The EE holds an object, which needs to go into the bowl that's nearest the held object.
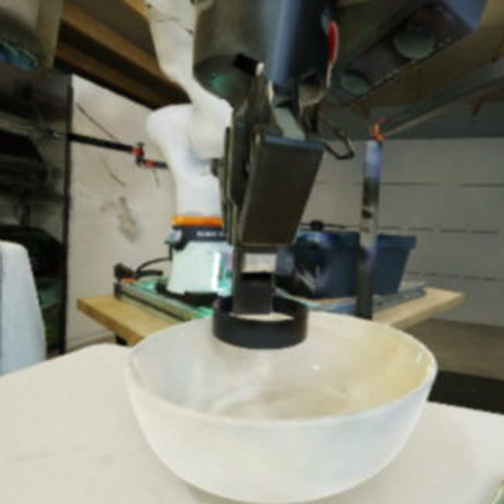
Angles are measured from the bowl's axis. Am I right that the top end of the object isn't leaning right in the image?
No
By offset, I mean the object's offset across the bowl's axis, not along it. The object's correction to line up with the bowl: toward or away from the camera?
Toward
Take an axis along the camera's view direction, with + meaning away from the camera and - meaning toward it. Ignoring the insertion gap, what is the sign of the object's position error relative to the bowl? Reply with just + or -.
+
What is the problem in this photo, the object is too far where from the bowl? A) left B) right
A
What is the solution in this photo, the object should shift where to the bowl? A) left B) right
B
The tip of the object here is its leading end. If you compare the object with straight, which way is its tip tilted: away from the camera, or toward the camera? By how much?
Away from the camera, 3 degrees
